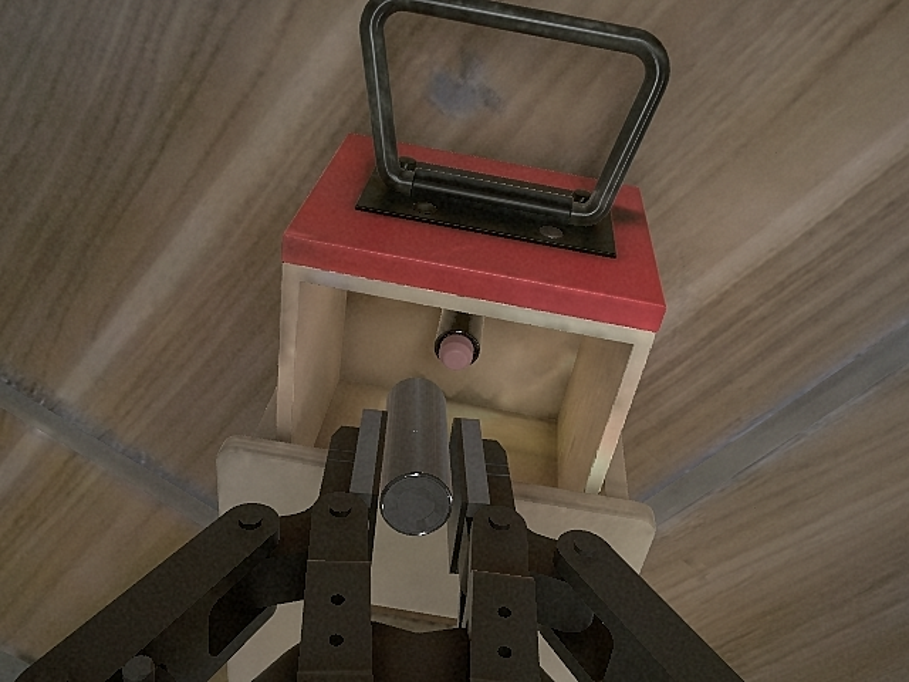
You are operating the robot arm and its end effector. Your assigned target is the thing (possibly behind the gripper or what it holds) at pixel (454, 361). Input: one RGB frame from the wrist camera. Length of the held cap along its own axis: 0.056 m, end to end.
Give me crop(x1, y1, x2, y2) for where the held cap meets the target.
crop(320, 310, 550, 540)
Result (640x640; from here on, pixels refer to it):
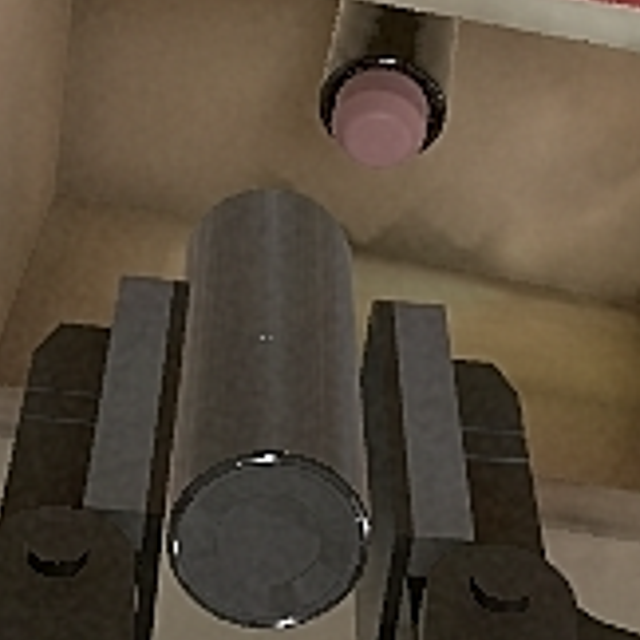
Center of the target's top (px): (376, 143)
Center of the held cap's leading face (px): (267, 264)
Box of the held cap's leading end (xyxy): [184, 188, 351, 338]
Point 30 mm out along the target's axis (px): (349, 299)
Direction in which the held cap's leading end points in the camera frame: [-0.05, -0.36, 0.93]
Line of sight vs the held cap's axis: 26°
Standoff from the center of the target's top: 28.2 mm
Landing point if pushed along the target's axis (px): (300, 119)
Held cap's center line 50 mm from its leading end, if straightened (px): (192, 600)
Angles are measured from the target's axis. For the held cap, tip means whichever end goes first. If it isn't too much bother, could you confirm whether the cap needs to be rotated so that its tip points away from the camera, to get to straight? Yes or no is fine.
No
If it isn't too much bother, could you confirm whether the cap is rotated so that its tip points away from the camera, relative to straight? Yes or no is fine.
Yes
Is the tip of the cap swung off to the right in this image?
No.
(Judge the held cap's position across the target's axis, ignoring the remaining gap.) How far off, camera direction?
1.2 mm too close to the camera.
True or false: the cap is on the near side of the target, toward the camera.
True
